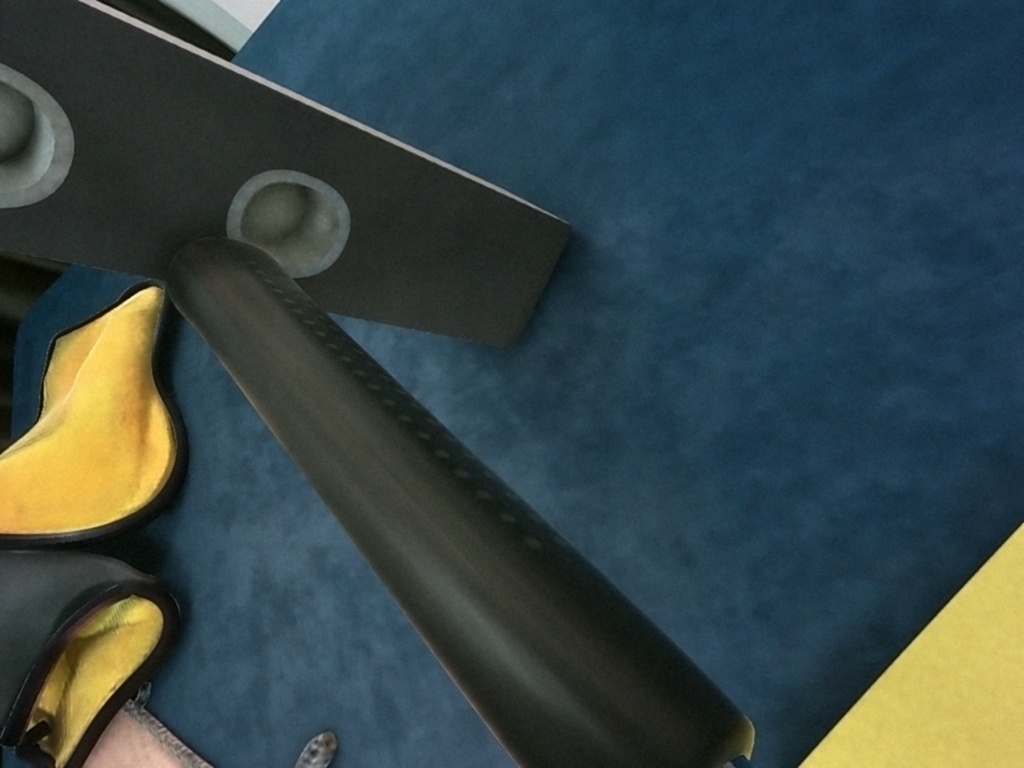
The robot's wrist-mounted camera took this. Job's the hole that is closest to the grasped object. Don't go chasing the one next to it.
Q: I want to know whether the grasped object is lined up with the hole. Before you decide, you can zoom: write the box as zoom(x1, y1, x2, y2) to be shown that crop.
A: zoom(0, 0, 510, 510)
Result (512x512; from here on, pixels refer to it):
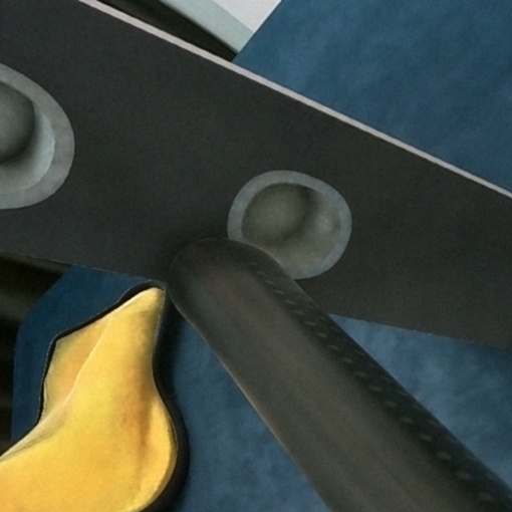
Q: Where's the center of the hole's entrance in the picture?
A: x=293, y=227
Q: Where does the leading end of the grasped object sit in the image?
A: x=224, y=279
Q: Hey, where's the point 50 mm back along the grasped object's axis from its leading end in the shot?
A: x=322, y=389
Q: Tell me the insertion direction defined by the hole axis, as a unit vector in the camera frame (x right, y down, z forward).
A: [-0.63, -0.50, 0.60]
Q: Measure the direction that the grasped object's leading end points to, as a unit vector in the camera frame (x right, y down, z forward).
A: [-0.60, -0.46, 0.65]
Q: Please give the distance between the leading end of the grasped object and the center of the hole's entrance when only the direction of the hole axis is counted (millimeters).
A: 9 mm
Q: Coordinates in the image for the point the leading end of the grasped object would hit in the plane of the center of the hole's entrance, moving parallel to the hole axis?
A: x=209, y=263
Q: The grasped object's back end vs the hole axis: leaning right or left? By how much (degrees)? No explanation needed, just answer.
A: left, 2°
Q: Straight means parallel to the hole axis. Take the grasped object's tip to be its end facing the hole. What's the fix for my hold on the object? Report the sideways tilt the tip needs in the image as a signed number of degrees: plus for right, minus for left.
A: -2°
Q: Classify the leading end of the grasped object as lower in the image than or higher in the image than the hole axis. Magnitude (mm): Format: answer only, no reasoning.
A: lower, 2 mm
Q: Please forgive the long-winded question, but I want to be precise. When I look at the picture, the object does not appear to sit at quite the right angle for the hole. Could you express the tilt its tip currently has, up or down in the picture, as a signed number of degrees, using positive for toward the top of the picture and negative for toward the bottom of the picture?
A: -3°
